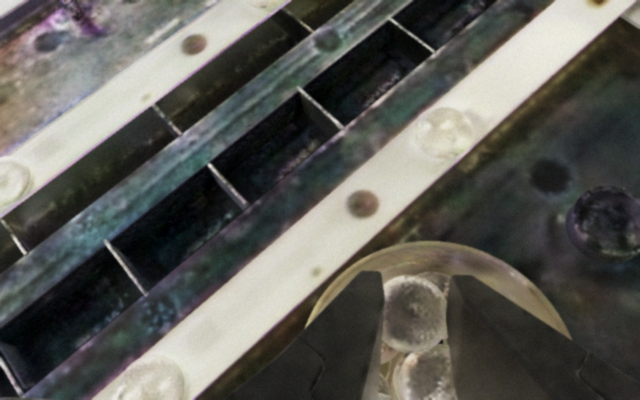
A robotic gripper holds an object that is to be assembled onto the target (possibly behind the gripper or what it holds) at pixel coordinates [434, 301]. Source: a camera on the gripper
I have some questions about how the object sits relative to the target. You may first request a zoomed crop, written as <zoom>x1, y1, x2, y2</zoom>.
<zoom>320, 200, 520, 400</zoom>
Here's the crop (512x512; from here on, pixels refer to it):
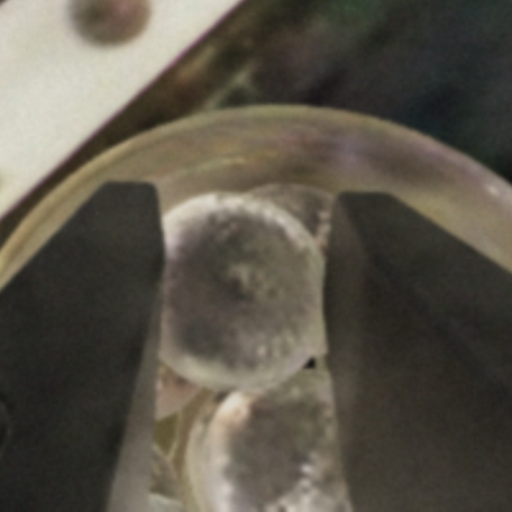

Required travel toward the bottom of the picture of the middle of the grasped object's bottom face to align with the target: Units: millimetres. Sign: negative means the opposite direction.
-4.6

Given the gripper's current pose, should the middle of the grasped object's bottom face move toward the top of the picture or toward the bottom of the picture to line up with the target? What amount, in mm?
Up, 4.6 mm

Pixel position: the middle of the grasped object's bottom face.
[230, 291]

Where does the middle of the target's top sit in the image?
[292, 259]

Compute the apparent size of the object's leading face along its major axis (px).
204 px

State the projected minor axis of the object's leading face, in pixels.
192 px

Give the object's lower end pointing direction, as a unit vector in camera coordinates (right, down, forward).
[0.02, 0.36, 0.93]

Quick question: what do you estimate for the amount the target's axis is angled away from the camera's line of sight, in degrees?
16 deg

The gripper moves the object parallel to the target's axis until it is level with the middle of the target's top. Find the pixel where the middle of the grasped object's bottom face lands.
[224, 314]

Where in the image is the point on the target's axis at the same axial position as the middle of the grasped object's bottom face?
[302, 233]
